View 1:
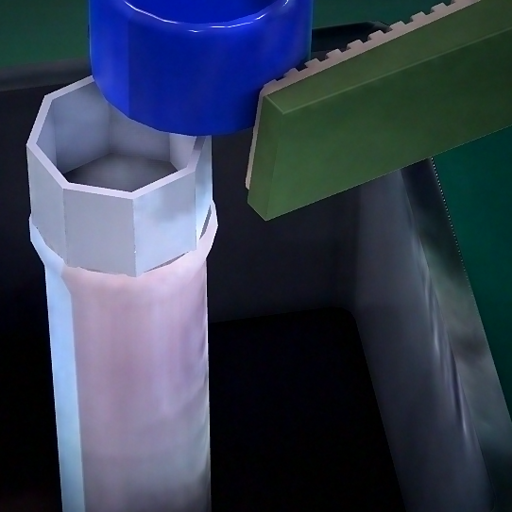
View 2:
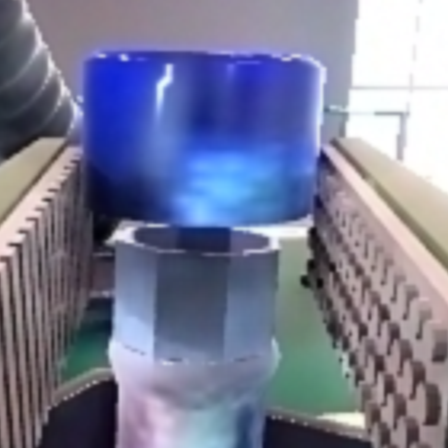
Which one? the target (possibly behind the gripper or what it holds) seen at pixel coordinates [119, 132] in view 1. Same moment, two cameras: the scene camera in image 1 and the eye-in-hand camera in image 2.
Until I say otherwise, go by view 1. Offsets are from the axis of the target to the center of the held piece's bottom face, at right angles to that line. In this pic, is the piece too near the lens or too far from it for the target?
Too far
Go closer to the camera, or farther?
Closer.
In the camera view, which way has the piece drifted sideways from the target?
To the right
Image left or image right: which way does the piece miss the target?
Image right
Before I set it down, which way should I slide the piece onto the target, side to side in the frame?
Left
